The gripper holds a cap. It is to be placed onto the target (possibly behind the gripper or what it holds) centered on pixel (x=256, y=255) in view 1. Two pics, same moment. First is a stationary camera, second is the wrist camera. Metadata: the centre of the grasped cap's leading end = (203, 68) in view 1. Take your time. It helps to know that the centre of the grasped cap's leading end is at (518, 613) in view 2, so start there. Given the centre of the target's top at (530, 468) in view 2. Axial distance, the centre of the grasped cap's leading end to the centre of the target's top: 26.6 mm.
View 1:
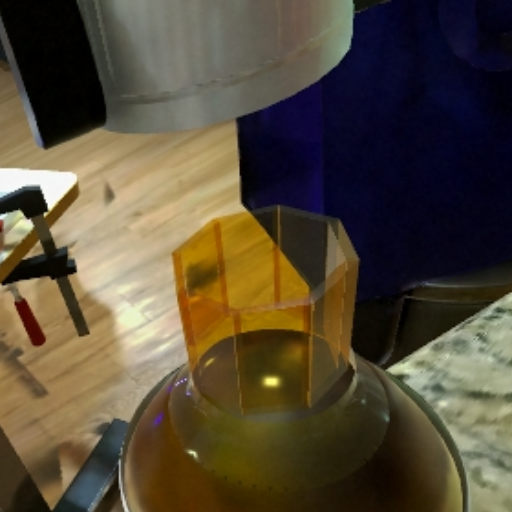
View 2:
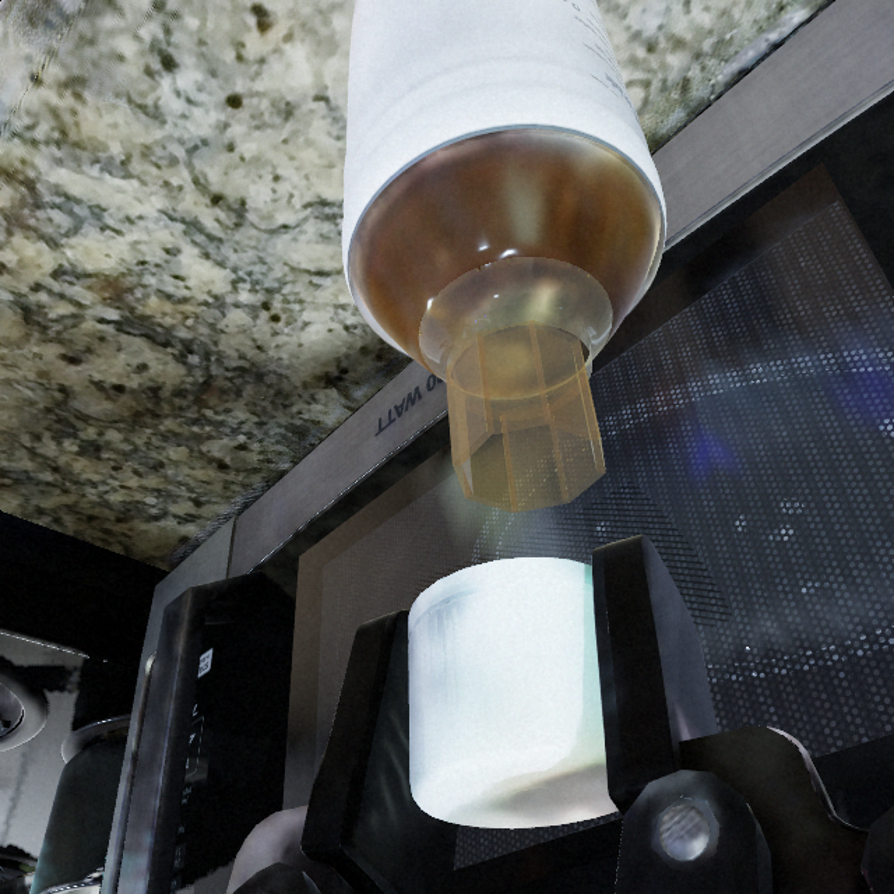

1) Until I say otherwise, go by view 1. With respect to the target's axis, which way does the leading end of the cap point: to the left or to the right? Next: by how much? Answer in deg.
0°
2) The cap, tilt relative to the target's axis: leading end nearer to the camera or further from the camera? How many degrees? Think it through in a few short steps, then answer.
If it were straight, the cap would be seen about 69° from end-on
It's seen about 70° from end-on
Its back end leans 70 - 69 = 1° further from the camera, so its leading end points nearer to the camera
So: nearer, 1°
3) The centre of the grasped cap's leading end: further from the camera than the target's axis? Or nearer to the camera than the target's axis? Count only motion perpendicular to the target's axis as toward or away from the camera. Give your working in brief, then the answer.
View 1: leading end at (203, 68), target at (256, 255)
View 2: leading end at (518, 613), target at (530, 468)
Let g be the gap along the axis, d the offset away from view 1's camera, and s the offset to the right in view 1
s ≈ -4.6 mm
In view 1 it looks 22.7 mm out along the axis: 0.79 g + 0.61 d + 0.02 s = 22.7
In view 2 it looks 19.7 mm out along the axis: 0.81 g - 0.59 d + 0.01 s = 19.7
Solving: g = 26.5 mm, d = 3.0 mm
So: further
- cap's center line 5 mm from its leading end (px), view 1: (198, 22)
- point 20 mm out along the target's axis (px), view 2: (546, 578)
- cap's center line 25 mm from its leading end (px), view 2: (540, 800)
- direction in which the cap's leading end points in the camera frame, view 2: [-0.06, -0.78, 0.63]
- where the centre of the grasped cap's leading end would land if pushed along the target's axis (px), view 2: (499, 461)
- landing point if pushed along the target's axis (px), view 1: (222, 248)
